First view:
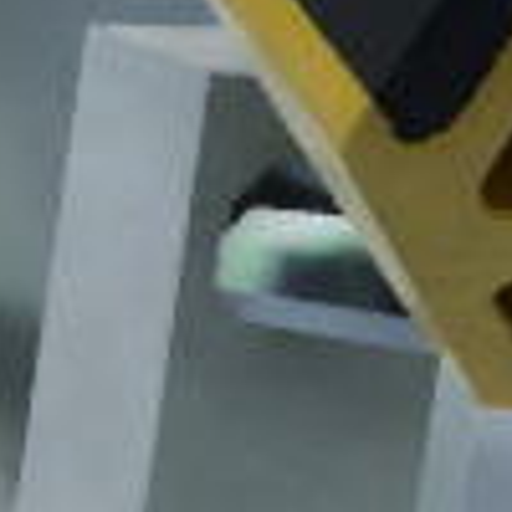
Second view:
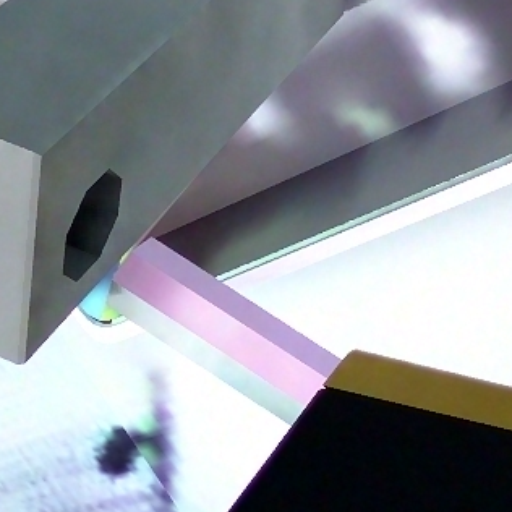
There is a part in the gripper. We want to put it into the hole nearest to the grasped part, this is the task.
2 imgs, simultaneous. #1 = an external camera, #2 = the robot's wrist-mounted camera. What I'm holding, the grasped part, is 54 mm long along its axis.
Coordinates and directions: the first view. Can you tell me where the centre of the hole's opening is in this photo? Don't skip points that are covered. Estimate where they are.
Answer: [290, 235]
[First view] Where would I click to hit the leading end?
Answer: [267, 265]
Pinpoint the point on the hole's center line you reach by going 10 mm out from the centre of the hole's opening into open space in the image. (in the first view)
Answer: [379, 272]
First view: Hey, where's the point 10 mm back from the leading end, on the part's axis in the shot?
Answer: [345, 277]
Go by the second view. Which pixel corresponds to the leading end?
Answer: [133, 273]
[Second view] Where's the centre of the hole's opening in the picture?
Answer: [92, 225]
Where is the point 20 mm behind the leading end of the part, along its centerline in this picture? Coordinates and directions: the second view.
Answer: [311, 389]
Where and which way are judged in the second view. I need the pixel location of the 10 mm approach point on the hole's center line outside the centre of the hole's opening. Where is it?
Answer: [193, 265]
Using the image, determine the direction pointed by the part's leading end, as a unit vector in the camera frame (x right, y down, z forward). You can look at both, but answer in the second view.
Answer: [-0.84, -0.52, 0.18]
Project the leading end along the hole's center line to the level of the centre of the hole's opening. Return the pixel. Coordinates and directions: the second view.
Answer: [94, 258]
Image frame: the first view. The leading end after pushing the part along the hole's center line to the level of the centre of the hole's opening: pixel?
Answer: [232, 251]
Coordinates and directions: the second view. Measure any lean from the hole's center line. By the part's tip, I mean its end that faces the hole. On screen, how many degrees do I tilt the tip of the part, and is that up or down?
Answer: 11°, down
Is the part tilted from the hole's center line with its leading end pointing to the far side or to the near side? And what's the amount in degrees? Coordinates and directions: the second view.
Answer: Far side, 3 degrees
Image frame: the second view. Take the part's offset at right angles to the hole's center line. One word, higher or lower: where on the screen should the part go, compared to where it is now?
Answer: higher
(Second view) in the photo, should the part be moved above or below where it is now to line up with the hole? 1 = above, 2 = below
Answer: 1
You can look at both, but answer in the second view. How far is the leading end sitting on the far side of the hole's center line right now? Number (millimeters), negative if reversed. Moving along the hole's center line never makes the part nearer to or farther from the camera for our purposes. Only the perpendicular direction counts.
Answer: 3.8
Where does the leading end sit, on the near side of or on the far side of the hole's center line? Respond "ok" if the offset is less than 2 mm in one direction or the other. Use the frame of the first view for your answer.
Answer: Near side
